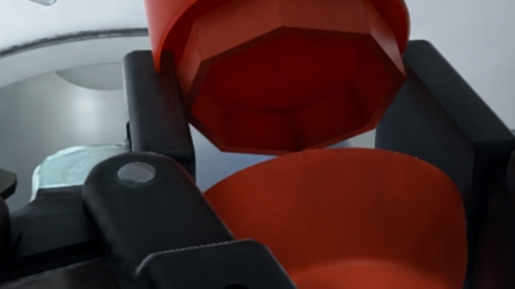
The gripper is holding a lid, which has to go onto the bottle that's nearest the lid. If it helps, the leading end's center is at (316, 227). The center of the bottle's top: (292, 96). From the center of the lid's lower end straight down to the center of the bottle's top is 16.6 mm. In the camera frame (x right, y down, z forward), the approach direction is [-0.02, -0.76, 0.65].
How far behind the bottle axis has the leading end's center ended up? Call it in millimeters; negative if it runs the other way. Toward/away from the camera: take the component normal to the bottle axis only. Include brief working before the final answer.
Leading end at (316, 227), bottle at (292, 96)
Gap along the axis ≈ 16.6 mm
Pushed straight on, it lands at (295, 119)
Its miss has a component of 22.4 px away from the viewer
Scale that way ≈ 4.34 px/mm
Offset = 22.4 / 4.34 = 5.2 mm
=> 5.2

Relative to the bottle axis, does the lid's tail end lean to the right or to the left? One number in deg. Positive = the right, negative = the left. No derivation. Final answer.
0

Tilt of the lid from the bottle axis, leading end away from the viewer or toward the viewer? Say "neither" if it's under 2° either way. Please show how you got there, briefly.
If it were straight, the lid would be seen about 61° from end-on
It's seen about 60° from end-on
Its tail end leans 61 - 60 = 1° toward the viewer, so its leading end points away from the viewer
=> neither

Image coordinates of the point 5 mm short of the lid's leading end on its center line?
(323, 262)

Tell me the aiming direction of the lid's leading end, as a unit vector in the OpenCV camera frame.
[-0.01, -0.75, 0.66]

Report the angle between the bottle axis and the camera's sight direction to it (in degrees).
54

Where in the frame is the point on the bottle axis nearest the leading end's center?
(313, 206)
